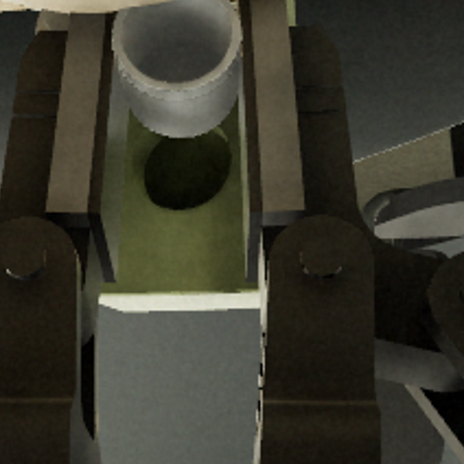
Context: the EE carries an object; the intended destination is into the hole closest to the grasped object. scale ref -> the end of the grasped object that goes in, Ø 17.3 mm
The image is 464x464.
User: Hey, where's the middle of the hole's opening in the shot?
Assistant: [180, 160]
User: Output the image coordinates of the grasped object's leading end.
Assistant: [182, 88]
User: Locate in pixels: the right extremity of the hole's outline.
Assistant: [231, 156]
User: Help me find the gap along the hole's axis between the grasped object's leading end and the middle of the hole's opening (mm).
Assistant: 30.2
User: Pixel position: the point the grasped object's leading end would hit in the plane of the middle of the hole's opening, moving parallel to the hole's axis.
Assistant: [212, 136]
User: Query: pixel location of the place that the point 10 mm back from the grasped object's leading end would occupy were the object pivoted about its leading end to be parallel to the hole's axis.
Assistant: [169, 67]
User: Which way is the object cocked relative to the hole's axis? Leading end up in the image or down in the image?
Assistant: down
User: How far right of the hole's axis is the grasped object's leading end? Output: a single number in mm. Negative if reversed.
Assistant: 5.9
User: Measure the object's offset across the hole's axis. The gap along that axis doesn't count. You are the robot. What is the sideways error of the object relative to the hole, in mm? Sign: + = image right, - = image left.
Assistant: +5.9 mm
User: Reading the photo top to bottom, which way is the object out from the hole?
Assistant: Toward the top
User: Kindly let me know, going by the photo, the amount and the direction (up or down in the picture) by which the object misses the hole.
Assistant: Up, 4.0 mm
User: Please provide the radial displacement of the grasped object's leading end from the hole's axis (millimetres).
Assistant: 7.1
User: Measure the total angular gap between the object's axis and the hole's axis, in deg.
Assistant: 10
